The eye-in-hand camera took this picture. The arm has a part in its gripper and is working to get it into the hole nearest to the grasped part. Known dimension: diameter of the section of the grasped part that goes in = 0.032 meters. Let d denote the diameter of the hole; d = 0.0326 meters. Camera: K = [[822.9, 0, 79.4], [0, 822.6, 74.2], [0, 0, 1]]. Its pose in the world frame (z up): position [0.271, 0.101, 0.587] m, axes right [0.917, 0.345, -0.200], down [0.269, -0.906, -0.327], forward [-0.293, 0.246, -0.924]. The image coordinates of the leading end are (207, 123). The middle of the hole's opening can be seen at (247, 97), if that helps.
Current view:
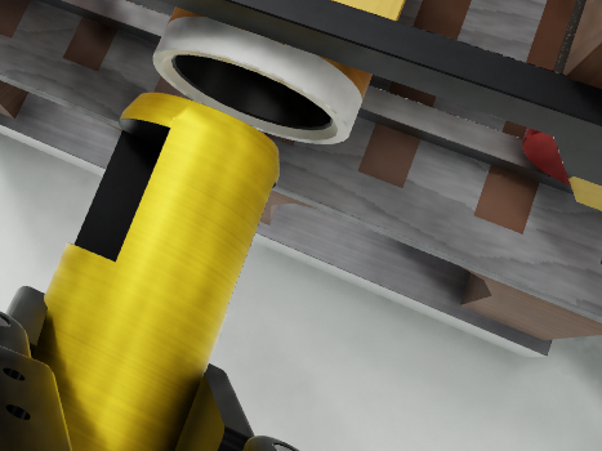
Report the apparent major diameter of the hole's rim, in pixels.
178 px

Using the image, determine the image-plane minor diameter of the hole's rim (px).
46 px

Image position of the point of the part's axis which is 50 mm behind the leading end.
(107, 373)

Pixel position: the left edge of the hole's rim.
(165, 63)

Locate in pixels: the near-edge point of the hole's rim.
(258, 74)

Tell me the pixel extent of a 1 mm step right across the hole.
5.1

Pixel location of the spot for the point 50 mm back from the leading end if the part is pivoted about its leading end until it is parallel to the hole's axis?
(102, 371)

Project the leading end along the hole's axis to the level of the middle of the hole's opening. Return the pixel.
(224, 83)

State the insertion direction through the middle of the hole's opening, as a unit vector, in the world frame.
[0.08, 1.00, 0.02]

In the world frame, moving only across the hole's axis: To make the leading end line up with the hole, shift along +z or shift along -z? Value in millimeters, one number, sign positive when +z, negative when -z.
-3.6

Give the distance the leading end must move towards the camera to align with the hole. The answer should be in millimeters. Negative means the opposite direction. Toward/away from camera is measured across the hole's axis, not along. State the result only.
-3.0

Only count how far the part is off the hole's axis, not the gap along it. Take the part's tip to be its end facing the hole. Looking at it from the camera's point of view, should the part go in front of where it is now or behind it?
behind

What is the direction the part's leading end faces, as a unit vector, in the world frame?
[0.06, 1.00, 0.02]

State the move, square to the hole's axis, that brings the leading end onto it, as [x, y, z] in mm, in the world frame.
[4.6, -0.3, -3.6]

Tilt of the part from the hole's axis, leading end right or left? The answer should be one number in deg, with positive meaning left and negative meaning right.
1

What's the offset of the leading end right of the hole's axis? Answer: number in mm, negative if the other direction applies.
-5.1

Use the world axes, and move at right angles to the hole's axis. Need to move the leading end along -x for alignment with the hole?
no
